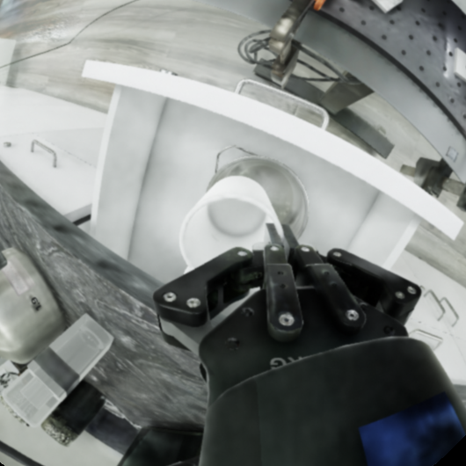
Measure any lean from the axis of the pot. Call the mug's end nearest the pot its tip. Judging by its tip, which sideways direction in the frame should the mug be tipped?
Right
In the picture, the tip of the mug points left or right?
left
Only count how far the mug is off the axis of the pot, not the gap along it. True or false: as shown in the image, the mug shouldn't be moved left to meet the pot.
True
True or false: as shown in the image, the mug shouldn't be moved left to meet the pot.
True
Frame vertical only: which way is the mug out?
Toward the top
